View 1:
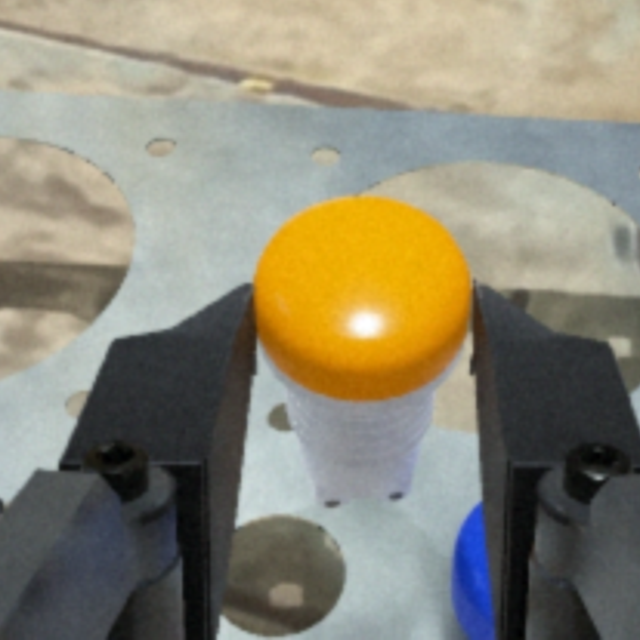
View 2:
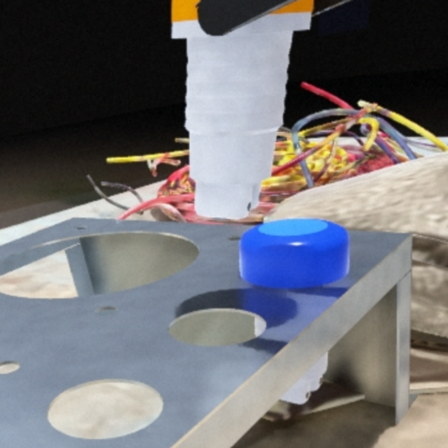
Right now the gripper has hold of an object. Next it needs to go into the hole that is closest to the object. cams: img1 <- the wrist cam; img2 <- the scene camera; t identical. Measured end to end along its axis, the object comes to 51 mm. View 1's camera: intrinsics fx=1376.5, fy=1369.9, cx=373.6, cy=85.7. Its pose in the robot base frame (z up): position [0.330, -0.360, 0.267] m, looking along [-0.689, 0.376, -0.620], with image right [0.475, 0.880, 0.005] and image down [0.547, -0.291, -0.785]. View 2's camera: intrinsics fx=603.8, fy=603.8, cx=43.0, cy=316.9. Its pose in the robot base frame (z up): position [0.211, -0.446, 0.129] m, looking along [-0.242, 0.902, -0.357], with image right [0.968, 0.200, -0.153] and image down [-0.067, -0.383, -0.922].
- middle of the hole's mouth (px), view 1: [277, 573]
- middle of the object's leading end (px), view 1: [358, 474]
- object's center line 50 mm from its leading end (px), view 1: [363, 264]
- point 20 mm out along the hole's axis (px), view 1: [272, 497]
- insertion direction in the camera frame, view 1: [0.00, 0.78, 0.62]
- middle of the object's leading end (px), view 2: [227, 213]
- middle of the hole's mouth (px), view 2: [216, 326]
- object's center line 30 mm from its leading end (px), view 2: [236, 74]
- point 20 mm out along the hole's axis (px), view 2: [211, 241]
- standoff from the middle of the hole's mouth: 23 mm
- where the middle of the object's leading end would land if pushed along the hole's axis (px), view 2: [231, 305]
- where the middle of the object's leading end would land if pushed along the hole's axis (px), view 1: [358, 562]
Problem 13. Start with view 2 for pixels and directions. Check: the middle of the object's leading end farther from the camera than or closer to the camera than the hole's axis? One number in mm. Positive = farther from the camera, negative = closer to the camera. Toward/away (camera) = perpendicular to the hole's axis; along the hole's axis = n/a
12
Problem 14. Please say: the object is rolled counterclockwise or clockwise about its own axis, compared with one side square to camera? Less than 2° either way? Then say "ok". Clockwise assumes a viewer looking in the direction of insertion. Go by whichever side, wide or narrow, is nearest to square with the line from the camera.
clockwise
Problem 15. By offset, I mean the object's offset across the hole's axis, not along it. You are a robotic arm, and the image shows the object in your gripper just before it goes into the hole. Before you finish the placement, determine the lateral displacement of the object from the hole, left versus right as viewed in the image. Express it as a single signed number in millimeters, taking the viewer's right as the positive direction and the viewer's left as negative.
+4 mm
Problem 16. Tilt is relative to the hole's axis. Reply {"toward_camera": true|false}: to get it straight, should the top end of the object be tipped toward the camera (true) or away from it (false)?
{"toward_camera": false}
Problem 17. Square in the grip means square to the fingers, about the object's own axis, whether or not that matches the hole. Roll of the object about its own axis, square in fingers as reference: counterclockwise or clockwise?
counterclockwise
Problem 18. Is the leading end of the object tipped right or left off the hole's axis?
left
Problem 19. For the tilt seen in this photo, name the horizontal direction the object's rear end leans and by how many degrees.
Right, 6°
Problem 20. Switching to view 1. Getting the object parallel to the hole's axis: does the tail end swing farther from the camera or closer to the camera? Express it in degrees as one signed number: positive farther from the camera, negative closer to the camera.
6
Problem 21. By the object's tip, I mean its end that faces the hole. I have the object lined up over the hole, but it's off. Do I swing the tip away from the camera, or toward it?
Toward the camera.
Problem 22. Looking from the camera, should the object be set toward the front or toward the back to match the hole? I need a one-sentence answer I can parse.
It should be set toward the front.
